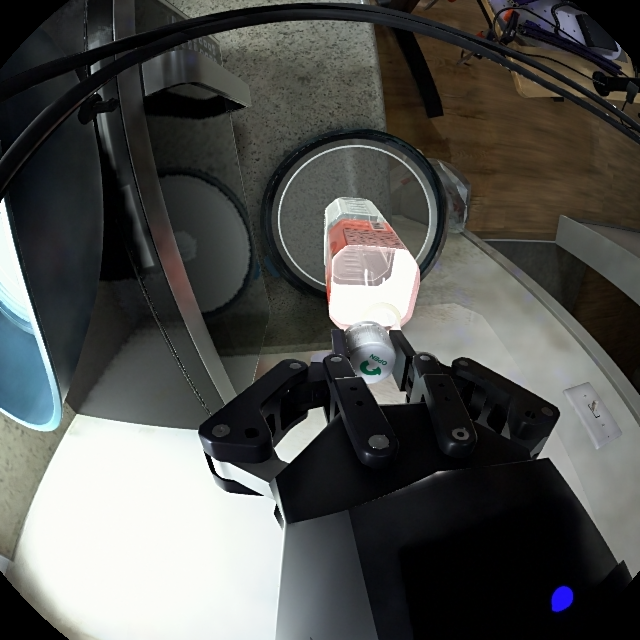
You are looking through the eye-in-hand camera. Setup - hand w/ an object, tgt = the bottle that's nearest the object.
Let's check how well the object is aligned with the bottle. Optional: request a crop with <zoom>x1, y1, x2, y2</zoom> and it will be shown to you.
<zoom>290, 250, 450, 410</zoom>
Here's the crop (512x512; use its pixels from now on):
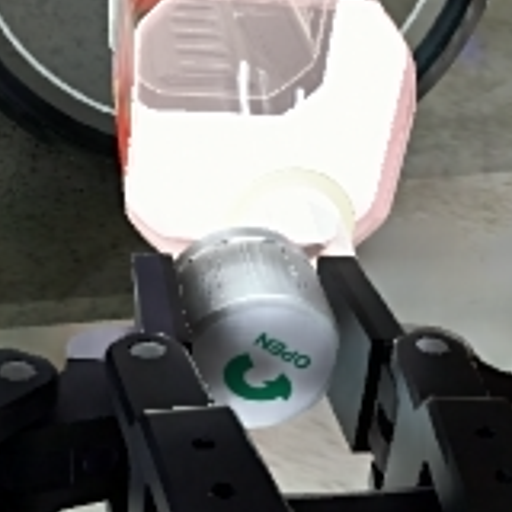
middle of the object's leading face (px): (237, 295)
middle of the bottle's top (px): (306, 284)
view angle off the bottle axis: 41°
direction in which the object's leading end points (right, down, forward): [0.00, -0.48, 0.88]
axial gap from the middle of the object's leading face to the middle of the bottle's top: 16.3 mm
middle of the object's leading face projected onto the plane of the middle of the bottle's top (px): (228, 245)

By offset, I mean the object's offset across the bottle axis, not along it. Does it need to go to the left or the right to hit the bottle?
right

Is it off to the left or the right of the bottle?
left

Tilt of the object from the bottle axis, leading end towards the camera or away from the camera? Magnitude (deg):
away, 6°

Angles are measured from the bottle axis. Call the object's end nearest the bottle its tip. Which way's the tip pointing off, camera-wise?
Away from the camera.

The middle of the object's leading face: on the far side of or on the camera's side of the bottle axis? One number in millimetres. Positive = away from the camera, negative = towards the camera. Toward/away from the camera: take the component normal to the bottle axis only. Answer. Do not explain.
-15.3

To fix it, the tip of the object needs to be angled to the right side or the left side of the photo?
It needs to be angled to the right side.
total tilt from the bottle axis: 7°
